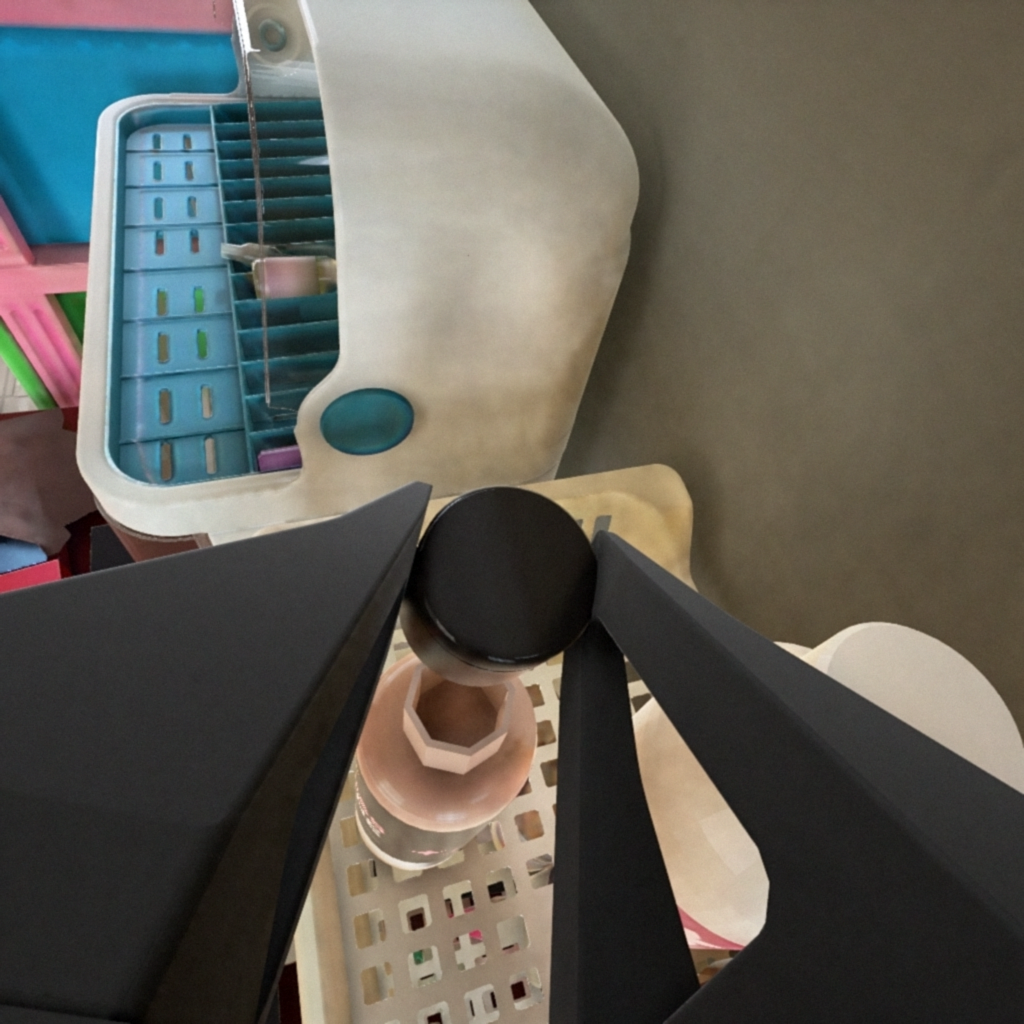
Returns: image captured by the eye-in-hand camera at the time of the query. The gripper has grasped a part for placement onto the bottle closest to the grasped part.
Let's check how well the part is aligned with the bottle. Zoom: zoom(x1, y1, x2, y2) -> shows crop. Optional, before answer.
zoom(280, 460, 640, 820)
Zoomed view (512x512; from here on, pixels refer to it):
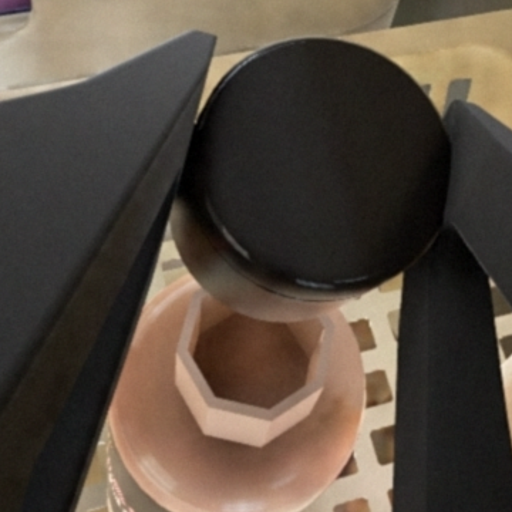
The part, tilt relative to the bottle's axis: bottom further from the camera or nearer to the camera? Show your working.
Bottom at [283, 205]
10 mm back along its center line: [300, 181]
If it were straight, that would be at [293, 165]
The difference has a component of 13.7 px nearer to the camera
At about 8.33 px/mm, that's 13.7 / 8.33 = 1.6 mm
Its top leans asin(1.6 / 10) = 9° that way, so its bottom points further from the camera
=> further
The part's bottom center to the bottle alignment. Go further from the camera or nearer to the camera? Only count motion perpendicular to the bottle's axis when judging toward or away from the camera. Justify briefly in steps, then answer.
Bottom at [283, 205], bottle at [257, 338]
Gap along the axis ≈ 26.6 mm
Pushed straight on, it lands at [264, 287]
Its miss has a component of 51.6 px further from the camera
Scale that way ≈ 7.08 px/mm
Offset = 51.6 / 7.08 = 7.3 mm
=> nearer
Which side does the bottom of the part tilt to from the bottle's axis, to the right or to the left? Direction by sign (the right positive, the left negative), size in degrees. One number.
-7
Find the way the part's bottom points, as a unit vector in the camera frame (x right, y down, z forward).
[-0.23, 0.38, 0.90]
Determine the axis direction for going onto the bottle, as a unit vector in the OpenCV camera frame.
[-0.15, 0.55, 0.82]
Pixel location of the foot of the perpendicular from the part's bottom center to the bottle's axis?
[276, 264]
